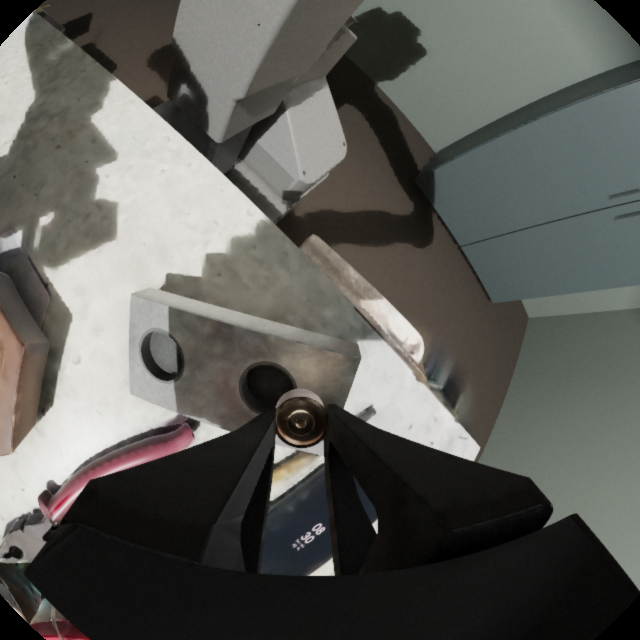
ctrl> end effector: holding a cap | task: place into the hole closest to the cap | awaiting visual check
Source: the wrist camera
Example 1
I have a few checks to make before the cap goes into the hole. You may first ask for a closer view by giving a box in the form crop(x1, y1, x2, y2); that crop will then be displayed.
crop(200, 300, 420, 520)
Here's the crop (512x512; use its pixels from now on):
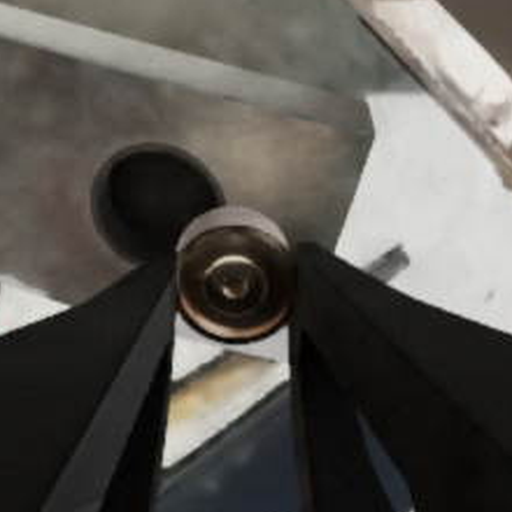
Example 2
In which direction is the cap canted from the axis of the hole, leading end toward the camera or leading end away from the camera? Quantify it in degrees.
12° away
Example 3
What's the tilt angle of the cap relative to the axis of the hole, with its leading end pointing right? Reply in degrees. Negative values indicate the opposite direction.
-2
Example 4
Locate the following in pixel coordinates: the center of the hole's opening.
(157, 211)
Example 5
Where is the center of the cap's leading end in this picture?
(232, 263)
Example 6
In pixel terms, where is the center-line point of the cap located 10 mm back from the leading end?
(232, 288)
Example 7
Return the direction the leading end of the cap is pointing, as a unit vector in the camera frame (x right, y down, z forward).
[-0.06, -0.08, 1.00]
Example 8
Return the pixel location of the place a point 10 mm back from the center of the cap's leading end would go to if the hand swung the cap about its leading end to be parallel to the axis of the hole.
(226, 299)
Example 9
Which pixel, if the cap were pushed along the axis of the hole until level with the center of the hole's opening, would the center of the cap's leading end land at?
(241, 216)
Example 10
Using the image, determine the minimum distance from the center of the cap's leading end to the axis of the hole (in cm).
1.56
